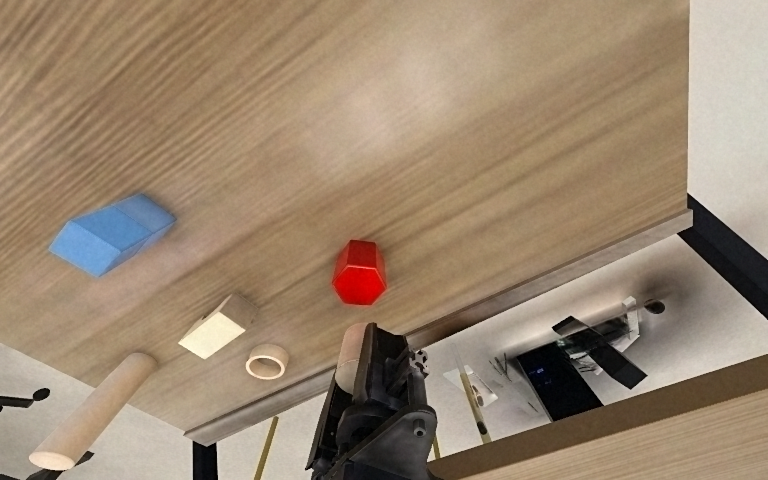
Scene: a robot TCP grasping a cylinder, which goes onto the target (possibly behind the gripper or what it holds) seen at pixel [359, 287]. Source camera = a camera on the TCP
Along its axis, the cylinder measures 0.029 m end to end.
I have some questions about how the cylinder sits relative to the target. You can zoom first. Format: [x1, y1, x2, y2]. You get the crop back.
[290, 240, 450, 400]
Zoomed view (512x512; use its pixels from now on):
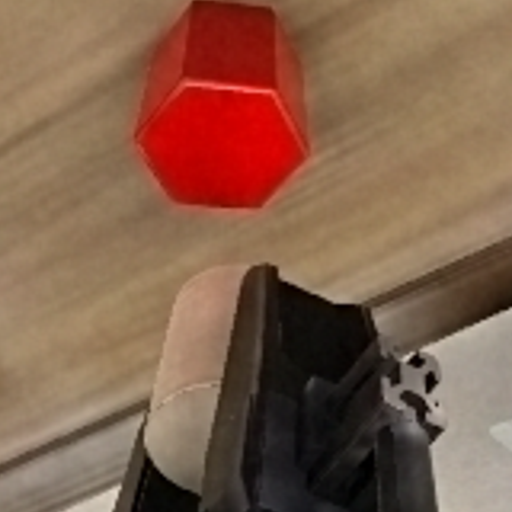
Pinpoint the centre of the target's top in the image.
[222, 150]
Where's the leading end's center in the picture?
[242, 316]
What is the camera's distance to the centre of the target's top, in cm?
19.3 cm
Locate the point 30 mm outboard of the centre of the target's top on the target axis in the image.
[215, 243]
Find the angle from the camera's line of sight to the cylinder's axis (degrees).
45
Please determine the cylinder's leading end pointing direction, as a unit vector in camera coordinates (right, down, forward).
[0.03, -0.40, 0.92]
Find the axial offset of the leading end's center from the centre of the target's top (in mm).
36.2
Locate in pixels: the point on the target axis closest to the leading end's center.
[214, 266]
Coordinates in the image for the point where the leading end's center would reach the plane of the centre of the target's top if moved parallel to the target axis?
[246, 196]
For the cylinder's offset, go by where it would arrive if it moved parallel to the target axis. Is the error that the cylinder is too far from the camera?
Yes
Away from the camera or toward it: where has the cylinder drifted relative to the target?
Away from it
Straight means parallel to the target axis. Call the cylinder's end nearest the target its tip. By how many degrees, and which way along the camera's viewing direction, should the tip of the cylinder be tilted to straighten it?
4° toward the camera
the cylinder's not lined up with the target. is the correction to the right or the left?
to the left
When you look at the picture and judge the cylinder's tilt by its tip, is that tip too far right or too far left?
The tip is too far right.
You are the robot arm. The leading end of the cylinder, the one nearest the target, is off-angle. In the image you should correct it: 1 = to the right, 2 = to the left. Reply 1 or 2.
2
